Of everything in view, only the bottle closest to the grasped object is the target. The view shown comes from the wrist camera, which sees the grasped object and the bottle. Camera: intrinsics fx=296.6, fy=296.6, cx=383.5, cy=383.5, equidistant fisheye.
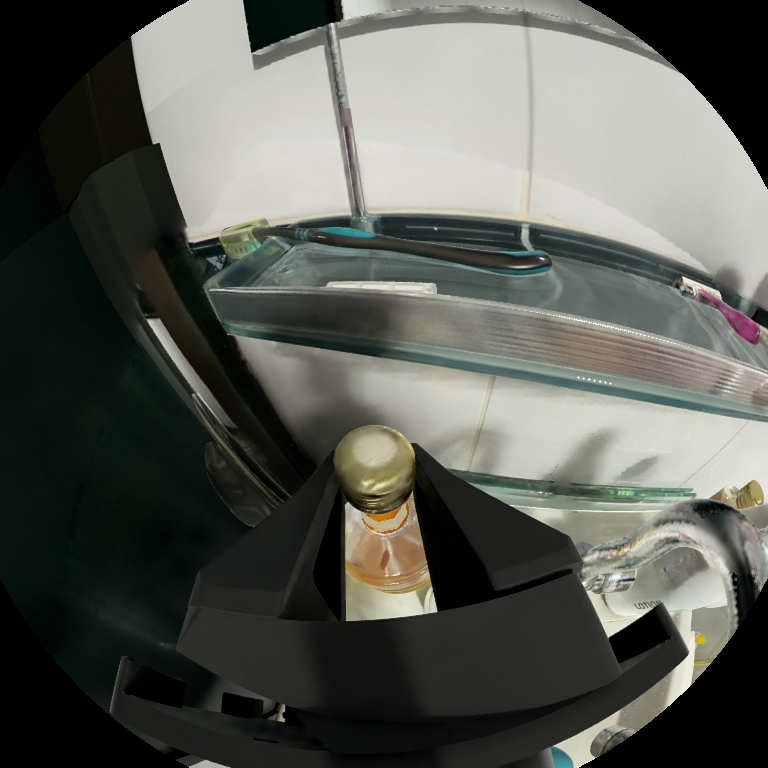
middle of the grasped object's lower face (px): (377, 479)
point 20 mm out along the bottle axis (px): (376, 486)
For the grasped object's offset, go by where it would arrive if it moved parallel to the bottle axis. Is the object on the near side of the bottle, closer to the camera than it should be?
Yes
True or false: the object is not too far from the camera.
True
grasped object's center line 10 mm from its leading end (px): (376, 469)
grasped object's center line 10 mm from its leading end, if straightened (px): (373, 468)
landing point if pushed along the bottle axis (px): (385, 505)
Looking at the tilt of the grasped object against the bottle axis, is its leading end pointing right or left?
left
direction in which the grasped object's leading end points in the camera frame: [0.01, 0.64, 0.77]
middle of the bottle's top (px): (381, 501)
